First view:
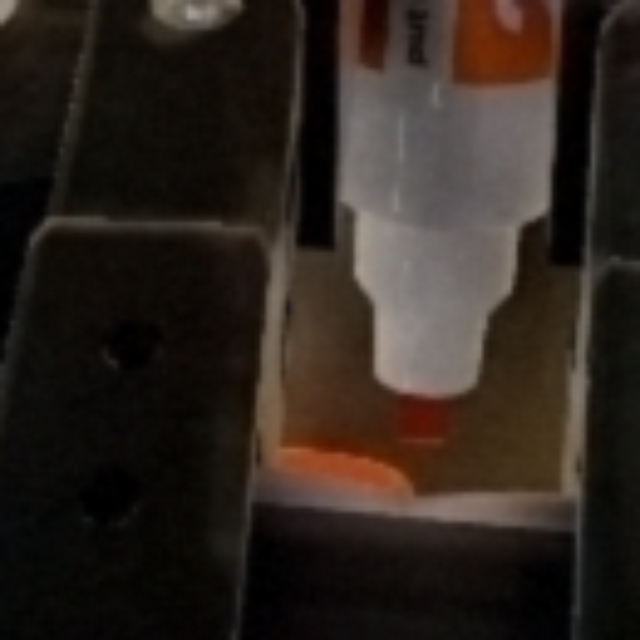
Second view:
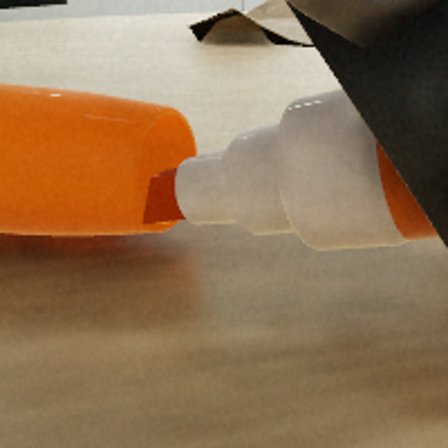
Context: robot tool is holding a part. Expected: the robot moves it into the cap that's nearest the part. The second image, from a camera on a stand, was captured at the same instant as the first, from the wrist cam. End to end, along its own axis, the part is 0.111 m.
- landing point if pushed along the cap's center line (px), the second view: (132, 206)

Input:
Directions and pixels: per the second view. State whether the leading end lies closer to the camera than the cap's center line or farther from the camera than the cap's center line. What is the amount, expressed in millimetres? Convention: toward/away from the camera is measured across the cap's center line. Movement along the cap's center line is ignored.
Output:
6.9 mm closer

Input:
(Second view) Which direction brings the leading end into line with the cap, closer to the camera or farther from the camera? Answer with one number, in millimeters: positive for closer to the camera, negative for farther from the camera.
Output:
-6.9
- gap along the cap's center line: 1.7 mm
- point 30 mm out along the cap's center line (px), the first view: (340, 39)

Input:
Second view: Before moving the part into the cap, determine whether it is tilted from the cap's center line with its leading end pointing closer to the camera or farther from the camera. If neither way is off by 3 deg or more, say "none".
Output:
farther

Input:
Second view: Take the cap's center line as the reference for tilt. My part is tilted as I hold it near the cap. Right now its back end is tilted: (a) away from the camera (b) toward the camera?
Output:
b
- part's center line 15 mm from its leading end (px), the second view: (273, 188)
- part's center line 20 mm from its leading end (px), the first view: (441, 176)
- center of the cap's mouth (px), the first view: (306, 473)
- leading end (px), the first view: (419, 451)
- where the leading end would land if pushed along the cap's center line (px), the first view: (418, 476)
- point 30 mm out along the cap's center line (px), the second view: (416, 184)
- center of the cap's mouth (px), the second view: (168, 169)
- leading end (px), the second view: (146, 207)

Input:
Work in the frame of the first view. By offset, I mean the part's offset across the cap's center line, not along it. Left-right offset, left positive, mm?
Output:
-7.9 mm
